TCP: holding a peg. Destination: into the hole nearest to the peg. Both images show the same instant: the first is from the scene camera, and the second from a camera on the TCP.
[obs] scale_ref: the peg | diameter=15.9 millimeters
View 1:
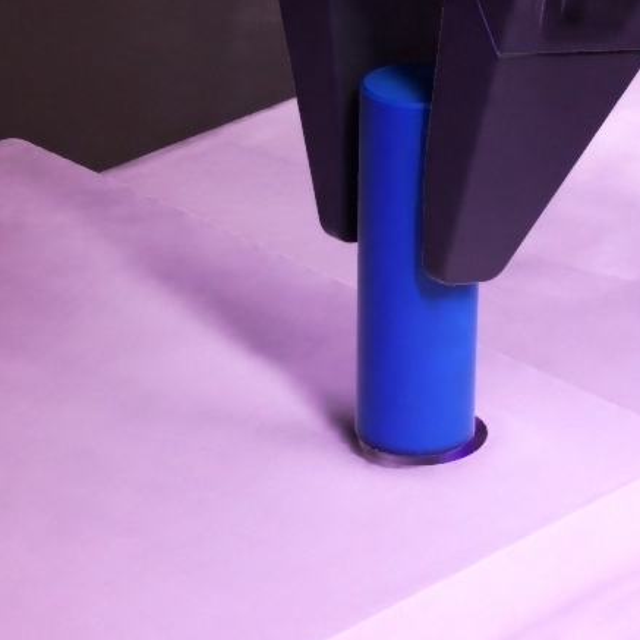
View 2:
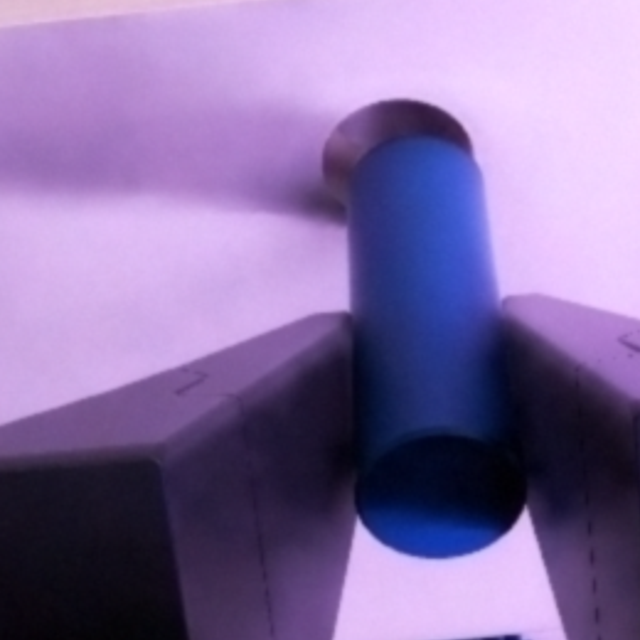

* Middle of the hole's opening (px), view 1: [422, 433]
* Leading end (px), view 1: [414, 433]
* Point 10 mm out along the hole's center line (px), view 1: [420, 367]
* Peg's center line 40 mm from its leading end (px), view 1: [420, 152]
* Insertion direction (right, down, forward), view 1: [0.02, 0.90, 0.44]
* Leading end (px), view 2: [415, 190]
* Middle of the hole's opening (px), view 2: [397, 162]
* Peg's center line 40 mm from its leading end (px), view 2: [435, 427]
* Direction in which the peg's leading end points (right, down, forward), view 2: [-0.04, -0.45, 0.89]
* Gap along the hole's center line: 2 mm
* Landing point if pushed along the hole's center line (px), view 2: [414, 180]
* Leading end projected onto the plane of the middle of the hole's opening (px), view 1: [415, 445]

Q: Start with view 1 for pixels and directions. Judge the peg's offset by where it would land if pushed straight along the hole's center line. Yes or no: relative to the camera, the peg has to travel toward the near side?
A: No

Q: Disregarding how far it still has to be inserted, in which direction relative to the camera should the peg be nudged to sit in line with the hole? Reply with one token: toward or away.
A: away

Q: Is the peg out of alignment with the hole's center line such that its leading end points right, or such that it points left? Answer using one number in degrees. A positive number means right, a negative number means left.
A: -3

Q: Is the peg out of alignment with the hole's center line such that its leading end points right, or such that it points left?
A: Left

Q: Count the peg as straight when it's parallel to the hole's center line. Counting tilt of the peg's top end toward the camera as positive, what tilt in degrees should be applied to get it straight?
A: 2°

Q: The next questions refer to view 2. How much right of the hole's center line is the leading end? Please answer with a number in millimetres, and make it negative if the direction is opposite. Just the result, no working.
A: +2
